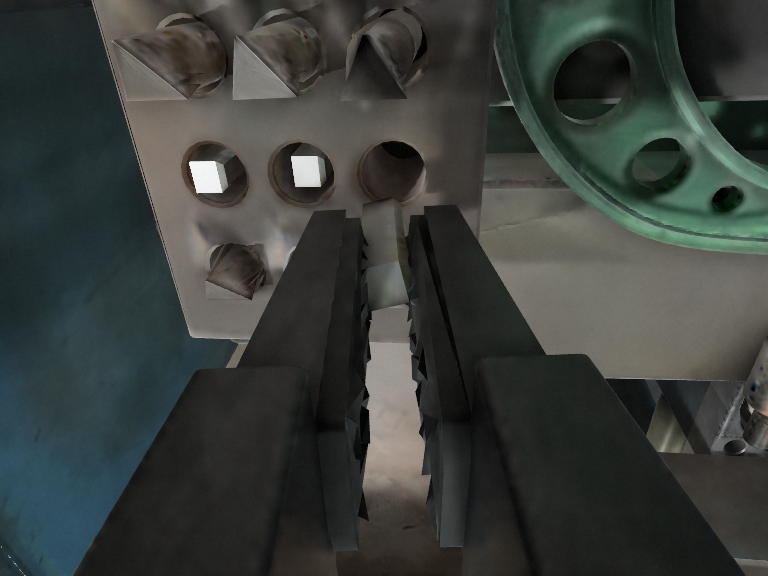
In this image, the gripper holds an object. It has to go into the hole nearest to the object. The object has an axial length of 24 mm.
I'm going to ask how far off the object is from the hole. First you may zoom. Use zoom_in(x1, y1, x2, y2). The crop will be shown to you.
zoom_in(240, 100, 470, 330)
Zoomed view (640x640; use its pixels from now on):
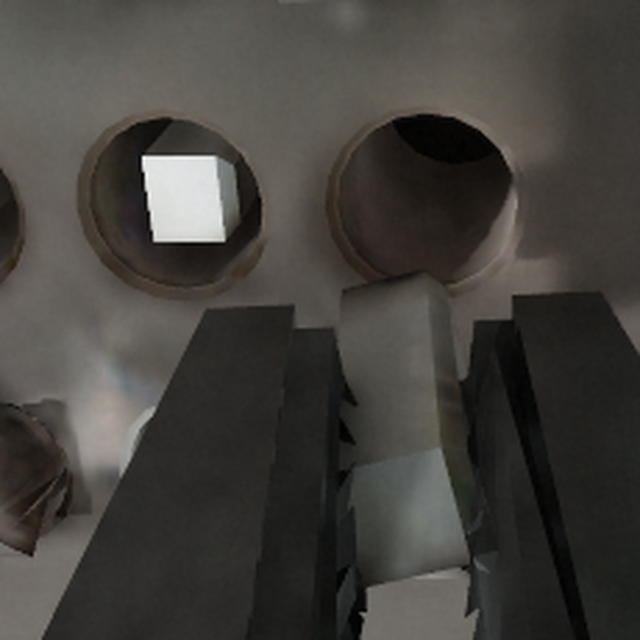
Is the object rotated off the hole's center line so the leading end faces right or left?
left
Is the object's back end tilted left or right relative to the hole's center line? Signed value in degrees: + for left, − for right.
-6
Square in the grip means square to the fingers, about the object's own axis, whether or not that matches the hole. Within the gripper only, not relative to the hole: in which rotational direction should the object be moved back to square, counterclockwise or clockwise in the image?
Clockwise
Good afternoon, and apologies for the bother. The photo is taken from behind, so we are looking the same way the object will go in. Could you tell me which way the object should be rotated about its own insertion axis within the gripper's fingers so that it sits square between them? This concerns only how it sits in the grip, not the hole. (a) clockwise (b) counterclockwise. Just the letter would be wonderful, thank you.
a
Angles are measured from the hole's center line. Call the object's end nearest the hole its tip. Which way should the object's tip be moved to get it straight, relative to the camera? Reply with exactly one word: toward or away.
toward
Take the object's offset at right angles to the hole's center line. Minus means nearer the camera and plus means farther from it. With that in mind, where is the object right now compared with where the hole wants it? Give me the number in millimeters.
+3 mm
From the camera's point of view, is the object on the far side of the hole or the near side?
The far side
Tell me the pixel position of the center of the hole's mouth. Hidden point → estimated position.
(426, 206)
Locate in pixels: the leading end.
(404, 324)
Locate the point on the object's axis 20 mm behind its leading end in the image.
(410, 480)
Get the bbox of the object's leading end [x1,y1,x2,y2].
[341, 264, 465, 381]
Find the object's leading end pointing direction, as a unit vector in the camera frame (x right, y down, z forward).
[-0.01, -0.48, 0.87]
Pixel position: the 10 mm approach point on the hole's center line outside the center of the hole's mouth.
(411, 261)
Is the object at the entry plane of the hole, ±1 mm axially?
no
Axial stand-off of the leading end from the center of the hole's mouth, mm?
13 mm
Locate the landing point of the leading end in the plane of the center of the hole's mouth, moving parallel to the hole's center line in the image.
(423, 247)
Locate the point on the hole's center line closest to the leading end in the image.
(407, 279)
